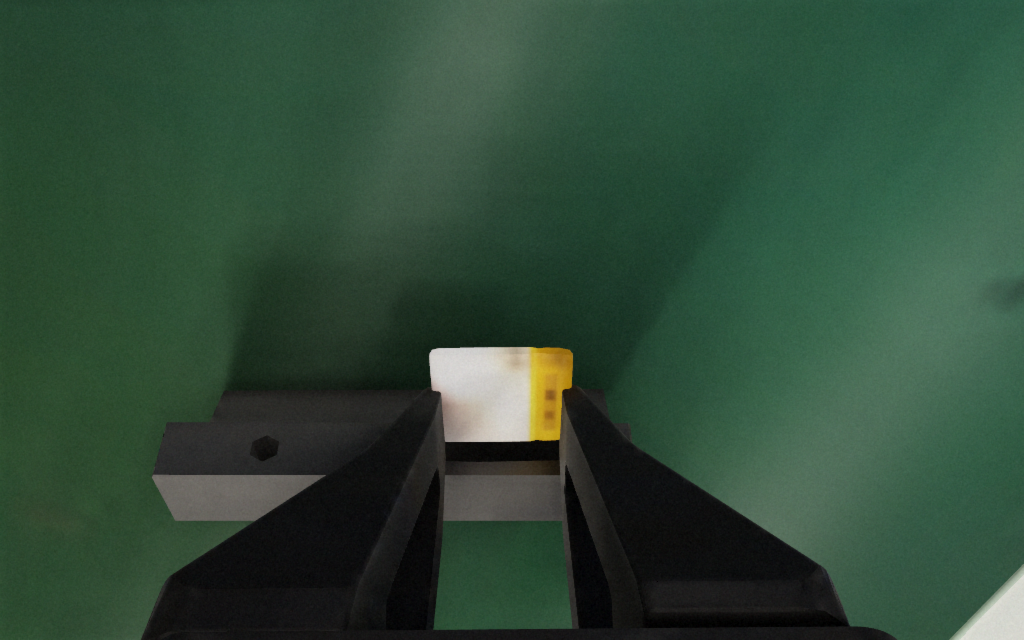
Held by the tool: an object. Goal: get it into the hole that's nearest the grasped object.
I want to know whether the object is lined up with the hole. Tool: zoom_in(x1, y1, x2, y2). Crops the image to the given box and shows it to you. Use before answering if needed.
zoom_in(410, 280, 670, 540)
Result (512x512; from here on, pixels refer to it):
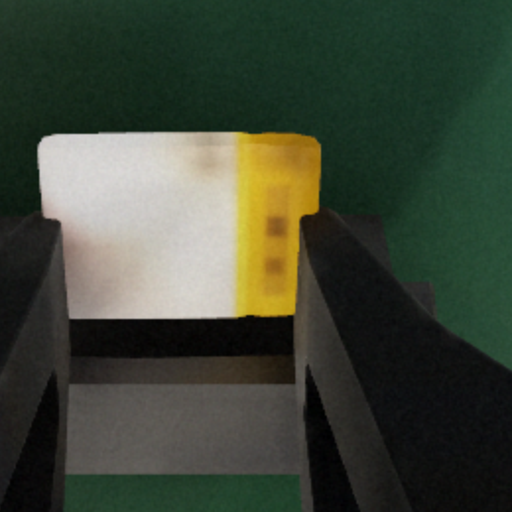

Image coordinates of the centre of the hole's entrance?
[177, 332]

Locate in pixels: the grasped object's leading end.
[182, 312]

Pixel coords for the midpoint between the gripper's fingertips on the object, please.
[181, 265]

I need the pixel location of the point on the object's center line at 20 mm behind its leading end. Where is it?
[179, 155]

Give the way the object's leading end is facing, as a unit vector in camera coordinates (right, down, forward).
[0.01, 0.75, 0.67]

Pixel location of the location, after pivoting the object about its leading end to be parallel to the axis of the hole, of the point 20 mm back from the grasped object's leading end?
[184, 181]

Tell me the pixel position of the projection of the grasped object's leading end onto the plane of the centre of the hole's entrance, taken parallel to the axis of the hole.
[181, 329]

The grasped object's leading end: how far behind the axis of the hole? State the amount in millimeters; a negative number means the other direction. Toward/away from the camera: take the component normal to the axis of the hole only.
0.3

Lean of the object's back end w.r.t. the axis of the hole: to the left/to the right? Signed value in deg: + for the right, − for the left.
-1

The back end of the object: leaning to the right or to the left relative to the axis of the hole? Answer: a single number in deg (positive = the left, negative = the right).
1

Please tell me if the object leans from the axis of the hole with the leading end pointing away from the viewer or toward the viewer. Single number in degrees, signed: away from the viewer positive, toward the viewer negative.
-8

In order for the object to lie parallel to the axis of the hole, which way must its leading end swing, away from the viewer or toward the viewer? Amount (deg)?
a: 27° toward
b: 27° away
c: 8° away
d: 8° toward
c

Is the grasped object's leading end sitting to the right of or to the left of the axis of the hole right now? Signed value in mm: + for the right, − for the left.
0.4
